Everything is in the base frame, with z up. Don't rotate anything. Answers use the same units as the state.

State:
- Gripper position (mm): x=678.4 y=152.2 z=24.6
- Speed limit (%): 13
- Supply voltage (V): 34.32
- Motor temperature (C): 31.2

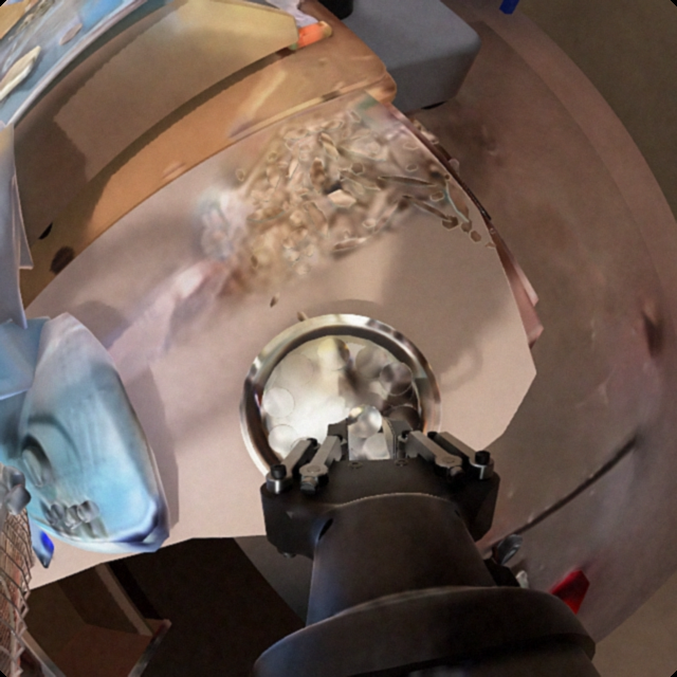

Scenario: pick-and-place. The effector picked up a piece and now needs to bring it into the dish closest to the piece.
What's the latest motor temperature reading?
31.2 C
